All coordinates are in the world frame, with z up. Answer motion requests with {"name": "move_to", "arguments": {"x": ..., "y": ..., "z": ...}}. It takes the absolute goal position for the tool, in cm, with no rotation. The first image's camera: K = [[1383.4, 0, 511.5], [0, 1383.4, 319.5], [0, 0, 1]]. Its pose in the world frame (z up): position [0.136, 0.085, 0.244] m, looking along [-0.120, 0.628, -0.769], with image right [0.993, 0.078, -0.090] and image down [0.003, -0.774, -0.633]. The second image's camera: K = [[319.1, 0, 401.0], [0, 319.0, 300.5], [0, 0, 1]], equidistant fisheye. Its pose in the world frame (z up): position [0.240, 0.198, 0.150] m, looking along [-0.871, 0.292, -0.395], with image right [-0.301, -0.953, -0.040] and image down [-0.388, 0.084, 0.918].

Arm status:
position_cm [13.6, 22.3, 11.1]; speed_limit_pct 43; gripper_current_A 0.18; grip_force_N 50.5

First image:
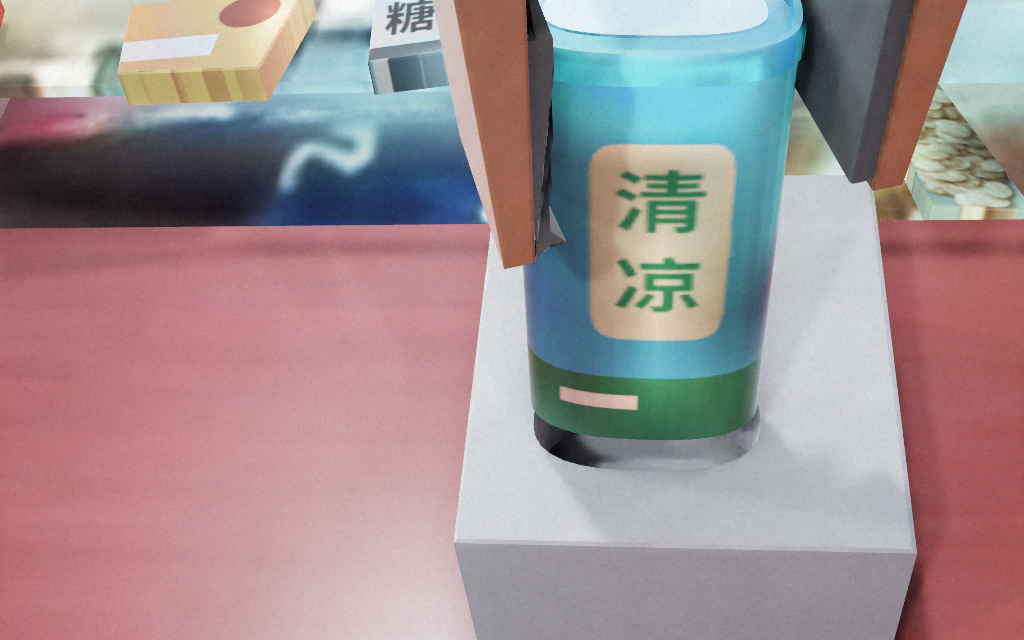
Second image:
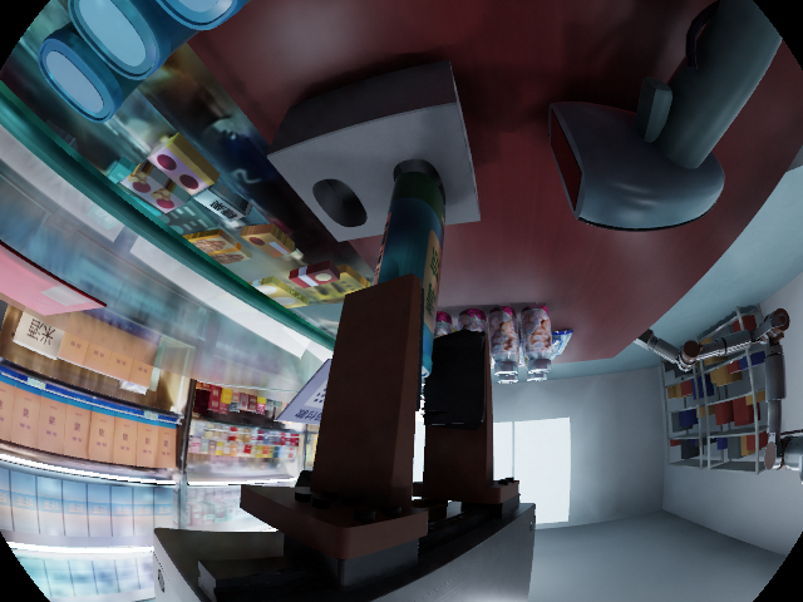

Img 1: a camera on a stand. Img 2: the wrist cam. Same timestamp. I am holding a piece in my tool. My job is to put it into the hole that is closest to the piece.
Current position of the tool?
[13.6, 22.3, 11.1]

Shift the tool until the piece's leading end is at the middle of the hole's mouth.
{"name": "move_to", "arguments": {"x": 13.6, "y": 22.3, "z": 10.3}}
